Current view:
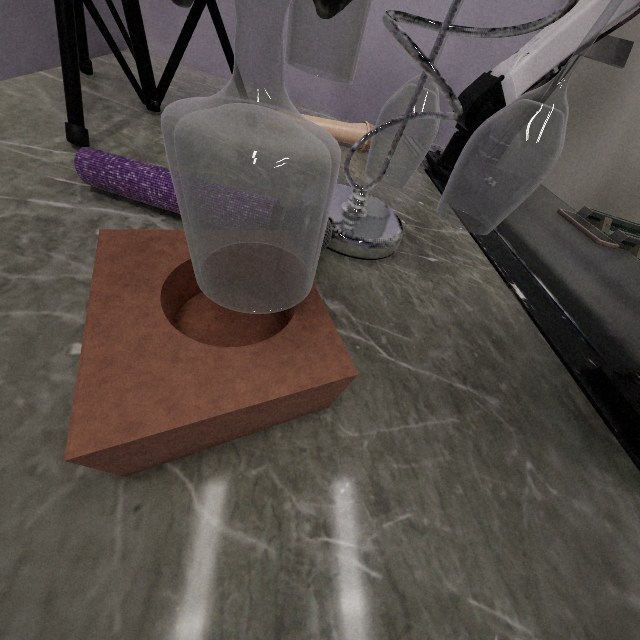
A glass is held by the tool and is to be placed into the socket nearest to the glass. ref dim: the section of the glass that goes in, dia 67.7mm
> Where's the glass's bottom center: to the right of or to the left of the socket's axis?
right
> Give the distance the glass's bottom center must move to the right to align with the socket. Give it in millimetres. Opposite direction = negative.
-12.8
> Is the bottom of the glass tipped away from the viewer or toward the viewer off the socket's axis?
toward
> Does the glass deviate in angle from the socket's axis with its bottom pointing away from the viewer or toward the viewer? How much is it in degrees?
4° toward
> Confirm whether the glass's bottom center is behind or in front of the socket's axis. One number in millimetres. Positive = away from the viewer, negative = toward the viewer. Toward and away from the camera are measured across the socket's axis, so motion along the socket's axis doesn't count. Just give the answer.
13.6
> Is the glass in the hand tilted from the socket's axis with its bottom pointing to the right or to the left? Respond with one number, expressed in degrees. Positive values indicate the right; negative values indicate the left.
3
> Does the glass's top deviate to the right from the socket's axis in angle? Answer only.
no
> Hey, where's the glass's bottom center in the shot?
(257, 272)
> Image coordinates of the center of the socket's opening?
(234, 292)
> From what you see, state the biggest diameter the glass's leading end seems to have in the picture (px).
117
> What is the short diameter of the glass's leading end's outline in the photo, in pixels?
73
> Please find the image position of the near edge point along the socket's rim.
(230, 347)
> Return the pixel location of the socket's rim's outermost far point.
(237, 251)
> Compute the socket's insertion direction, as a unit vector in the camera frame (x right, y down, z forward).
[-0.25, 0.59, 0.76]
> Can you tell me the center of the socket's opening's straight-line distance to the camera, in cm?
14.5 cm
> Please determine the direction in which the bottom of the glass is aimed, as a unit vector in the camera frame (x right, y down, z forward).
[-0.20, 0.65, 0.74]
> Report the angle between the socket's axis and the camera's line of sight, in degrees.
43
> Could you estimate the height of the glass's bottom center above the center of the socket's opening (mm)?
3.6
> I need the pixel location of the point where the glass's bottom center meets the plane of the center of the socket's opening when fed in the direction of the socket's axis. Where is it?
(257, 277)
